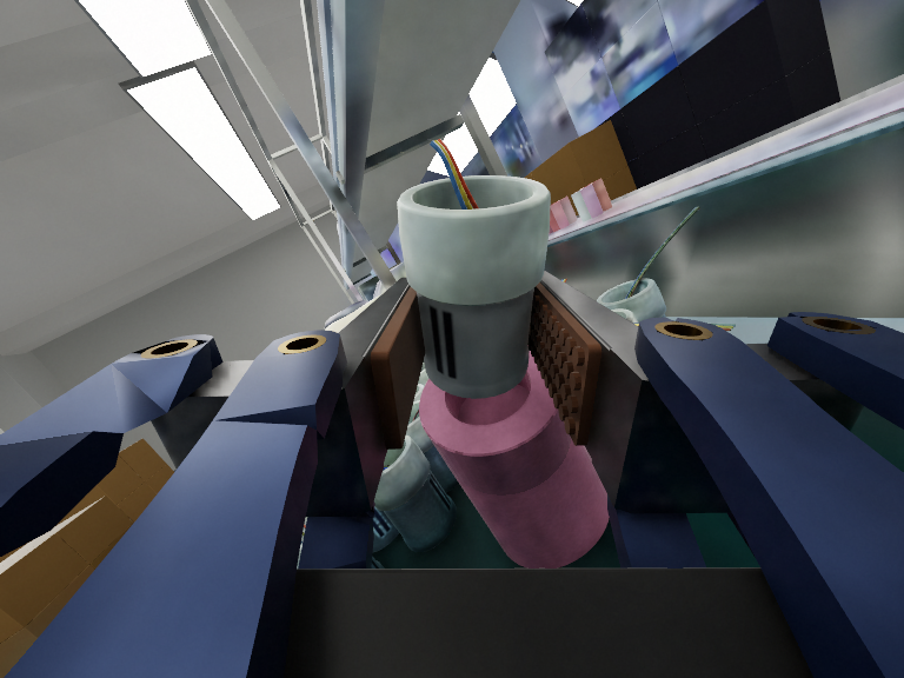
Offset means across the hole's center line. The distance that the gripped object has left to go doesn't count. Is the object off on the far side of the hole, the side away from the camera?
No

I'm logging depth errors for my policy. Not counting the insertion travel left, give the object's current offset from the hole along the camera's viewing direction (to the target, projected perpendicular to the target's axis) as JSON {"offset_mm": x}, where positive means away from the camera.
{"offset_mm": -8}

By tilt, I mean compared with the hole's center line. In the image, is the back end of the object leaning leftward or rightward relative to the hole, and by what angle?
Rightward, 15°
